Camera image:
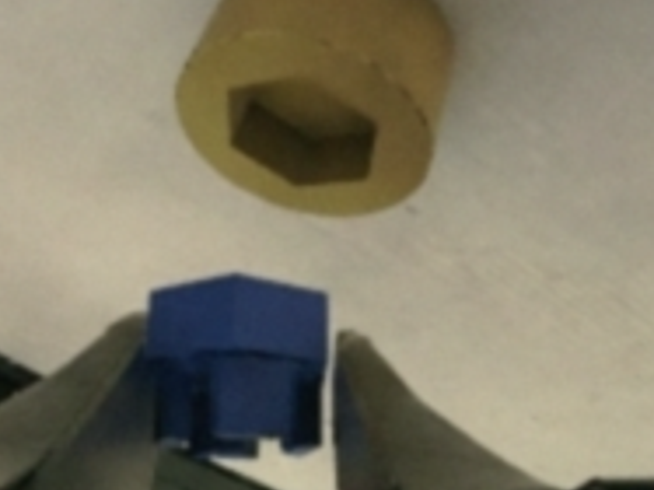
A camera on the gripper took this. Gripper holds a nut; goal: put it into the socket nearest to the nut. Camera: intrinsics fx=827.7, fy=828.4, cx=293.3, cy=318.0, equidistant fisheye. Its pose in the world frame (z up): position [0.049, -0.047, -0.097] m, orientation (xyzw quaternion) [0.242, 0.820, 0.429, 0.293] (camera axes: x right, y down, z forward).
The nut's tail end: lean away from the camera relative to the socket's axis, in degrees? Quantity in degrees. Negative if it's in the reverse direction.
7.3
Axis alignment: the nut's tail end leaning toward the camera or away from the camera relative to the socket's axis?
Away
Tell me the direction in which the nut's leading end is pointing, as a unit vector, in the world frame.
[0.07, -0.31, -0.95]
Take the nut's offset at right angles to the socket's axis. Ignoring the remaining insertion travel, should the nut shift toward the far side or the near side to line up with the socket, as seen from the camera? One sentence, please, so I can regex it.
It should shift toward the far side.
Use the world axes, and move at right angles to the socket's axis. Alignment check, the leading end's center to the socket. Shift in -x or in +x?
+x
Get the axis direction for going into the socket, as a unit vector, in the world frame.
[0.00, 0.00, -1.00]
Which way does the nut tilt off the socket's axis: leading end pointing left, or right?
Left
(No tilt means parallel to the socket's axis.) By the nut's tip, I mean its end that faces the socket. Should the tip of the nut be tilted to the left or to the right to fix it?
The tip should be tilted to the right.
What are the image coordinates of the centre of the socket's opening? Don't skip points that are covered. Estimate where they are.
[299, 135]
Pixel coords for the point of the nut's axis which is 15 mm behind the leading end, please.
[237, 393]
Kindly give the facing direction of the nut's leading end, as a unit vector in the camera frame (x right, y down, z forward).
[0.01, -0.95, 0.31]
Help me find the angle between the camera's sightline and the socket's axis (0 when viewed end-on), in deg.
50.5
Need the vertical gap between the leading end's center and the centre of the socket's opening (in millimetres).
41.6
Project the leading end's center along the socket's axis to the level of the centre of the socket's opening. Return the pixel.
[305, 129]
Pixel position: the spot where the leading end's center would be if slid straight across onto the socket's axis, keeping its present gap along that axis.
[234, 311]
